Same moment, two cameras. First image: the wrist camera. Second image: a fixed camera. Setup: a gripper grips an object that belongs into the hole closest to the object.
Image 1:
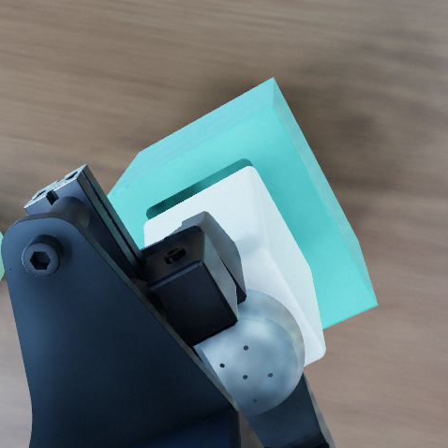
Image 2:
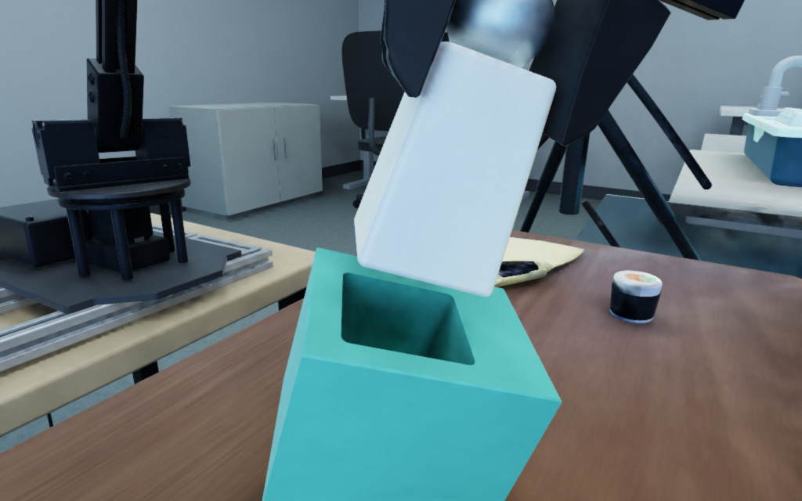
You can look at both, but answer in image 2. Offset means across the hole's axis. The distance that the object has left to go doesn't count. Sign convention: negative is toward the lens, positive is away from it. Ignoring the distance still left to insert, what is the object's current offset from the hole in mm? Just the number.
2.6
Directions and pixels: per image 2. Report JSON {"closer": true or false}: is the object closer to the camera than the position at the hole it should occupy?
{"closer": false}
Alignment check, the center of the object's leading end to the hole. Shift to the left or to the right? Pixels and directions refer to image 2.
Right
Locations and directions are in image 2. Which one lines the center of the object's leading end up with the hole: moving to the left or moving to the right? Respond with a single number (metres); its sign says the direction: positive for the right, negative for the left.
0.0024
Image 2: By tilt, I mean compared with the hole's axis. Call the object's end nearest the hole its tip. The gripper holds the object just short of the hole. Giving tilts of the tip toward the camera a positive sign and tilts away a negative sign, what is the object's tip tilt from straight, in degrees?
+6°
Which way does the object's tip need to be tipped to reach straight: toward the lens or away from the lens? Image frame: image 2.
Away from the lens, by 6°.
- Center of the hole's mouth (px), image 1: [224, 236]
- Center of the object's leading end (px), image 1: [227, 248]
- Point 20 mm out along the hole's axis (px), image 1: [219, 260]
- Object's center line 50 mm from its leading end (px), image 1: [237, 323]
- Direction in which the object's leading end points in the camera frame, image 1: [0.03, -0.36, 0.93]
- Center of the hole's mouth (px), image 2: [404, 315]
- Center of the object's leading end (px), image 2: [416, 257]
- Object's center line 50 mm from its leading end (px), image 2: [480, 80]
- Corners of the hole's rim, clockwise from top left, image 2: [342, 271], [452, 294], [476, 366], [340, 341]
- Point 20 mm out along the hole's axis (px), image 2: [425, 257]
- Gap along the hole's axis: 0.0178 m
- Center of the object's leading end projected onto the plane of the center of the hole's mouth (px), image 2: [398, 308]
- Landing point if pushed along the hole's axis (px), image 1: [231, 227]
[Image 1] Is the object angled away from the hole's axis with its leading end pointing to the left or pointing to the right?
Left
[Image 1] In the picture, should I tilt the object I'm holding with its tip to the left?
No
